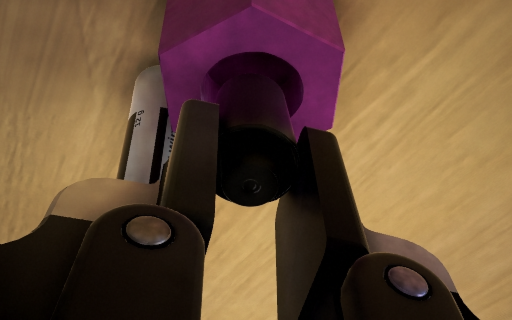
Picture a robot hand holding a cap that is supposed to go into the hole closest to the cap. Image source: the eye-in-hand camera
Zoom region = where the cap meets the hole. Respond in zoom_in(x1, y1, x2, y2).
zoom_in(140, 40, 390, 290)
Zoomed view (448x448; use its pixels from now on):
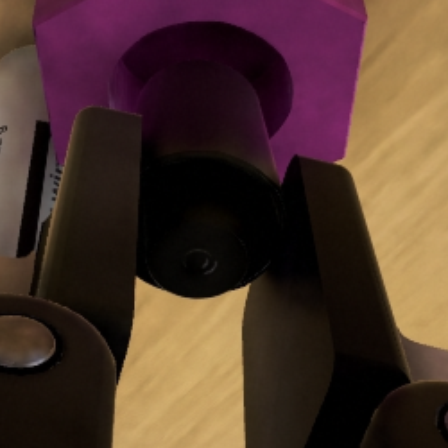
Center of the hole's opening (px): [200, 97]
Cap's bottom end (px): [198, 114]
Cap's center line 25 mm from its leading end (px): [198, 244]
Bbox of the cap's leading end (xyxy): [134, 57, 261, 166]
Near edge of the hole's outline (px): [198, 20]
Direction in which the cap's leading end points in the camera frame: [-0.01, -0.61, 0.80]
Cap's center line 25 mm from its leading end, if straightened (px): [202, 277]
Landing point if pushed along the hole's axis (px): [197, 96]

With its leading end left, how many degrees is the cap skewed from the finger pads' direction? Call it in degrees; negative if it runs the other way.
1

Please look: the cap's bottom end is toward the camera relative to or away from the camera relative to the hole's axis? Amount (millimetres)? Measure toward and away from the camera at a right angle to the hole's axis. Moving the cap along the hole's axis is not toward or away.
0 mm

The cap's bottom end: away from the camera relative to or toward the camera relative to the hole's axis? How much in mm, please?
0 mm

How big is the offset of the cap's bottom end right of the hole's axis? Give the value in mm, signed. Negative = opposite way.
0

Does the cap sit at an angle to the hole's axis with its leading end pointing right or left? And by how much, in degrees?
Right, 1 deg

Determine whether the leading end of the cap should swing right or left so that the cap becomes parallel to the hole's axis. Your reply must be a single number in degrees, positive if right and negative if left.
-1

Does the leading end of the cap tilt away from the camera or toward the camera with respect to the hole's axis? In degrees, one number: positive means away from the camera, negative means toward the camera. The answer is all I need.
11

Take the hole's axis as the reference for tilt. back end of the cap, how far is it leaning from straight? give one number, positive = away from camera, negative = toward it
-11°
